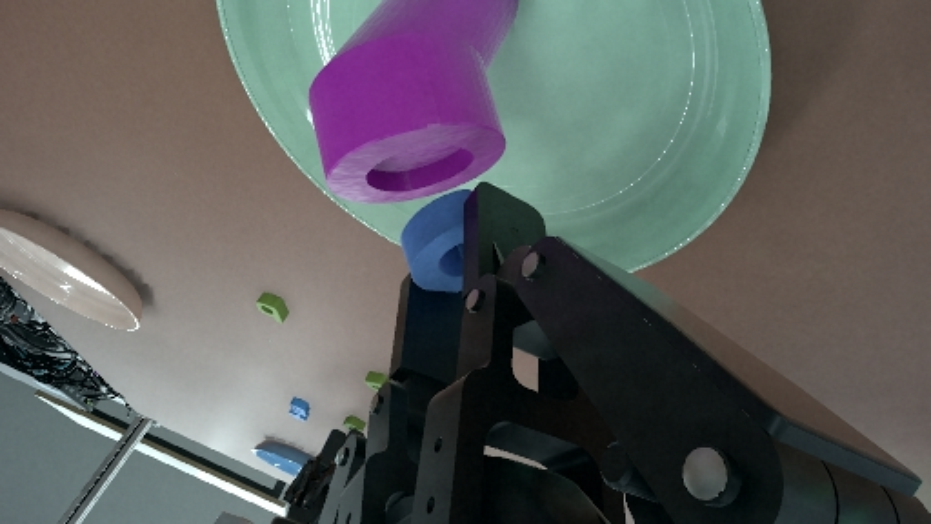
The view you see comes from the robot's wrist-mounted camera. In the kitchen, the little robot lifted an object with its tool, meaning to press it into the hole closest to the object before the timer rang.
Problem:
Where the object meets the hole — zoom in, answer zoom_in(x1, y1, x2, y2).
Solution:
zoom_in(310, 120, 580, 390)
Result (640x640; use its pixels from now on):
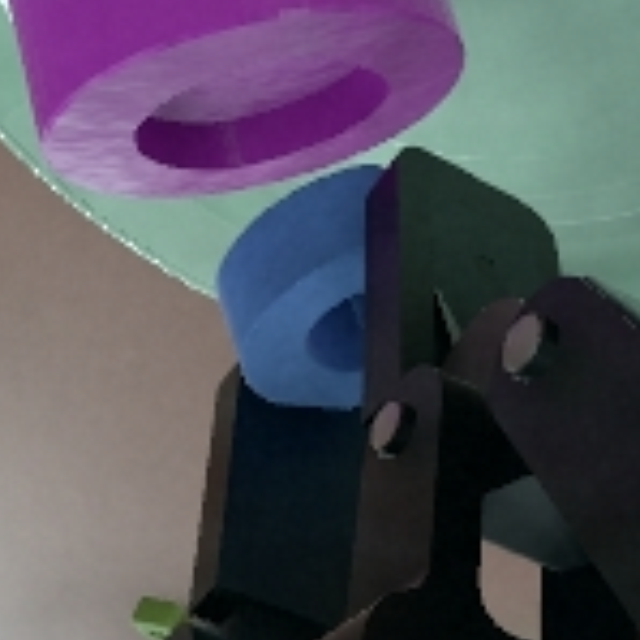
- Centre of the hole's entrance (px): (259, 117)
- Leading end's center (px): (334, 258)
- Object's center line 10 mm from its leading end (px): (360, 320)
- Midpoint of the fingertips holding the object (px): (377, 301)
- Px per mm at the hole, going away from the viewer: 2.9

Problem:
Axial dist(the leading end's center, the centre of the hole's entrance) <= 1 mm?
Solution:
No
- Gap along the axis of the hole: 19.5 mm
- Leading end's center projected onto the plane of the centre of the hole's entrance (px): (297, 113)
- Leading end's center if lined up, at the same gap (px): (295, 264)

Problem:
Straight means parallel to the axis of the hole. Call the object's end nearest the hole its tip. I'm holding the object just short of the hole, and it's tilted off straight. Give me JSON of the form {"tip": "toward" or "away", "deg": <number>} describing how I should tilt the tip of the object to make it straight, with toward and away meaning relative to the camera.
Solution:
{"tip": "toward", "deg": 23}

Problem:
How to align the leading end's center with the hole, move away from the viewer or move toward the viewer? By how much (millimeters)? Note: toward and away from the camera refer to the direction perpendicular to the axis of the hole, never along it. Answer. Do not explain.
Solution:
Toward, 1.7 mm

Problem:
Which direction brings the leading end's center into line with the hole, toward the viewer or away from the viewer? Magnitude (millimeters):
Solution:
Toward, 1.7 mm

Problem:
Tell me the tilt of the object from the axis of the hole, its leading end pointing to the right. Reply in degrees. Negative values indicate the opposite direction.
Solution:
-6
